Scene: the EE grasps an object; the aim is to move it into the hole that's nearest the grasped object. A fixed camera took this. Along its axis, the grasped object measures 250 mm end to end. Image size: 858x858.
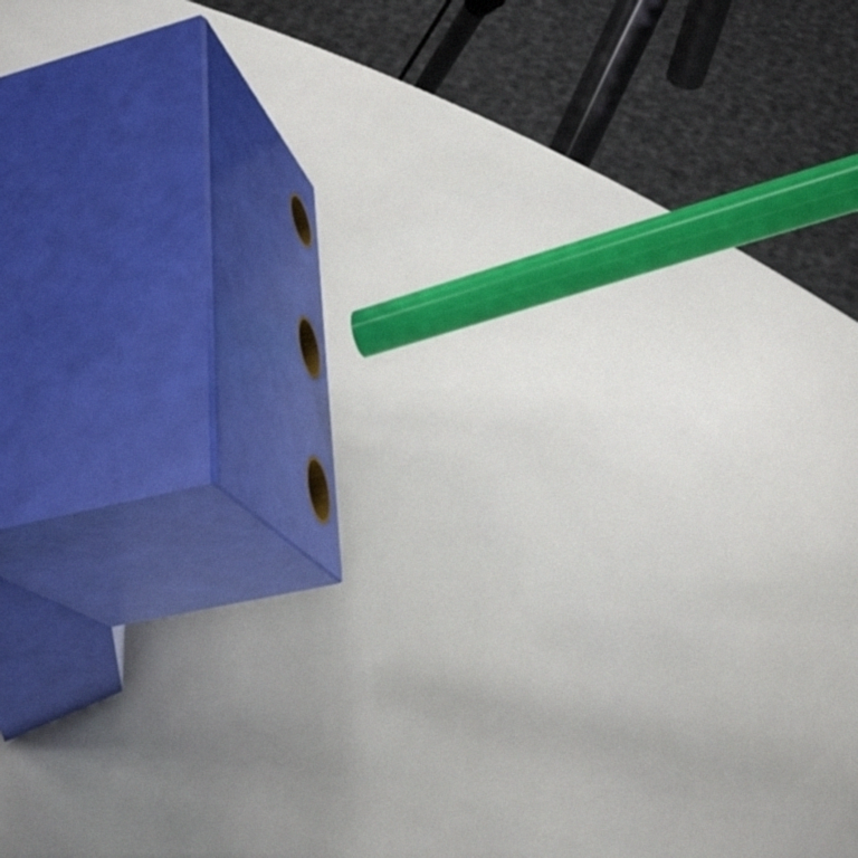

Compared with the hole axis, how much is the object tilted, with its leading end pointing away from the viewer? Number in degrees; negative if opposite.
4

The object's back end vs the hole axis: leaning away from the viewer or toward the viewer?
toward

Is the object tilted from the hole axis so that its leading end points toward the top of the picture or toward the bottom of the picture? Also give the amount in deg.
down, 3 degrees

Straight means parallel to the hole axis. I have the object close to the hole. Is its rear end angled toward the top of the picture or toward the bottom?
Top

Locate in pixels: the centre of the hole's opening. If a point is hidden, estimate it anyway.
(309, 347)

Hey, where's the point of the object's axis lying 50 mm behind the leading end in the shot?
(643, 250)

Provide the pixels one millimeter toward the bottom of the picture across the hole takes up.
5.8

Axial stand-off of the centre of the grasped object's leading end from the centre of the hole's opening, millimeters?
9.5 mm

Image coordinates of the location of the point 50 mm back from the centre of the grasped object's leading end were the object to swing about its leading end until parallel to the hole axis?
(648, 265)

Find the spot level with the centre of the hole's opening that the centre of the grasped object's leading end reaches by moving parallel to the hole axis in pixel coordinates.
(309, 346)

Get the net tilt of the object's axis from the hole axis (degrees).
5 degrees
